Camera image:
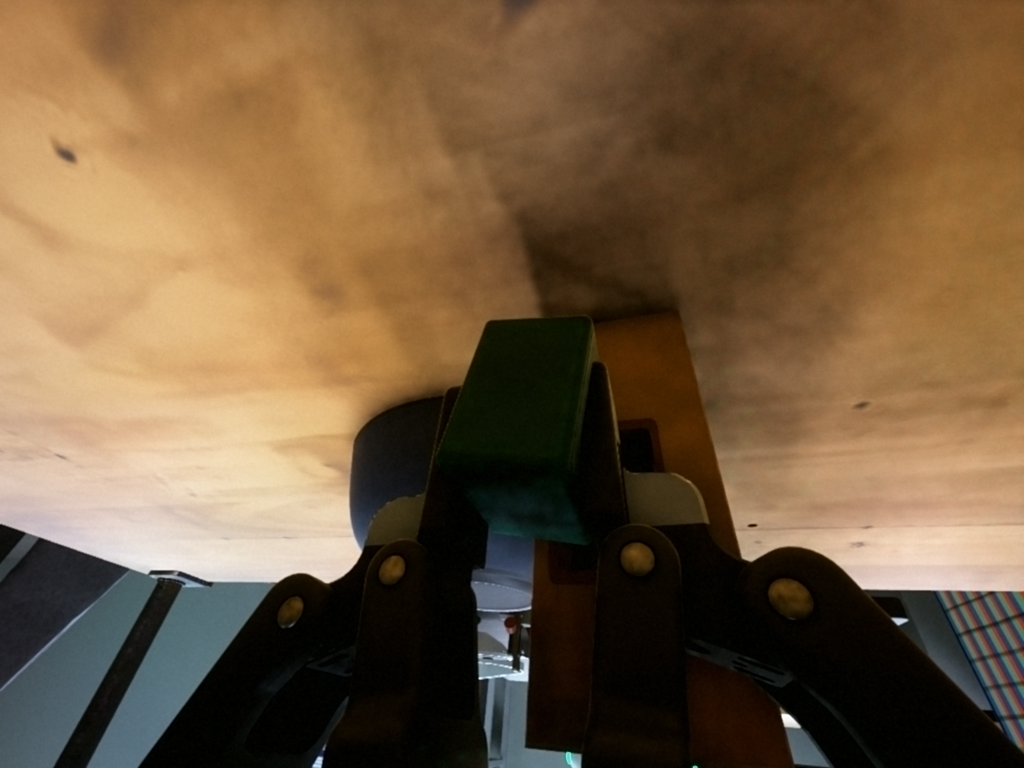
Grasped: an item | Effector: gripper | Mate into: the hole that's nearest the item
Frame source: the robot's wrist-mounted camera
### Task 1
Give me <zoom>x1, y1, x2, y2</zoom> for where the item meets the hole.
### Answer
<zoom>440, 290, 830, 680</zoom>
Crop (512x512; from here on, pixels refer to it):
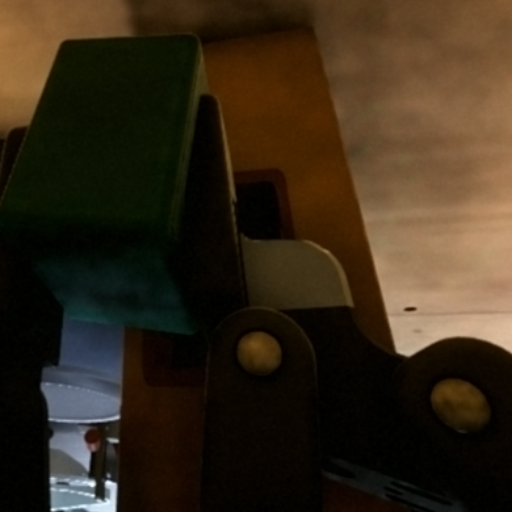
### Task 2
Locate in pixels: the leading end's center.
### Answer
x=147, y=232
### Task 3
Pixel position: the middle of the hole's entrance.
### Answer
x=218, y=267
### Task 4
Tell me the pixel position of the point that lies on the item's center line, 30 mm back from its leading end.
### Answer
x=111, y=141
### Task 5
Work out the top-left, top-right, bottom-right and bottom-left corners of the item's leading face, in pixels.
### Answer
x=108, y=152, x=221, y=155, x=200, y=339, x=64, y=320
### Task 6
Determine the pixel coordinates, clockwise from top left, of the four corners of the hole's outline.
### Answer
x=155, y=191, x=275, y=180, x=302, y=367, x=153, y=368
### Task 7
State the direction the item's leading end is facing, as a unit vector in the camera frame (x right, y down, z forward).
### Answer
[0.27, 0.63, 0.73]
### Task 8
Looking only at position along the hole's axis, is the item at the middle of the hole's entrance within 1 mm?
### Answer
no
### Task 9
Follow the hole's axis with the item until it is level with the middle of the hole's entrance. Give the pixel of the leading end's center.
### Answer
x=160, y=261
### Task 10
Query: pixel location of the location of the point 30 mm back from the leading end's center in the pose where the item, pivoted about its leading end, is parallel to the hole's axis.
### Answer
x=108, y=143
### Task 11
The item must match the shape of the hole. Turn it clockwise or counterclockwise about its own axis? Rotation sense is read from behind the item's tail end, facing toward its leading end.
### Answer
counterclockwise
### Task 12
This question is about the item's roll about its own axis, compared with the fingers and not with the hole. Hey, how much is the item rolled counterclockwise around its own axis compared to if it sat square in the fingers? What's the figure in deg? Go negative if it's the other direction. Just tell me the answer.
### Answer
-10.6
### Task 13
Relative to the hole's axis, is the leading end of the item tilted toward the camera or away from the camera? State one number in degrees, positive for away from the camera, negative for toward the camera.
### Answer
-0.1
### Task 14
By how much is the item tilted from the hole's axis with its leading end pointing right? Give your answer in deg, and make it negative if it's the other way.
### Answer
-1.0
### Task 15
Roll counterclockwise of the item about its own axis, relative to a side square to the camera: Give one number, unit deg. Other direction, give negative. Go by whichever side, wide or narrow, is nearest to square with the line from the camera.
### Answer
-29.2
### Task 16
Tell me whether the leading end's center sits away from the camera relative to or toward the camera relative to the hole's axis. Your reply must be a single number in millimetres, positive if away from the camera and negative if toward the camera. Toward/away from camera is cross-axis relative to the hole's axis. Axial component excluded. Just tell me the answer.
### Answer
5.4
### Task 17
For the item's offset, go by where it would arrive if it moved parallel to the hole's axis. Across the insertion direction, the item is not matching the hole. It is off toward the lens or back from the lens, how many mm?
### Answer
Back from the lens, 5.4 mm.
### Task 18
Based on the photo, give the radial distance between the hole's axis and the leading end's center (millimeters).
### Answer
12.5 mm
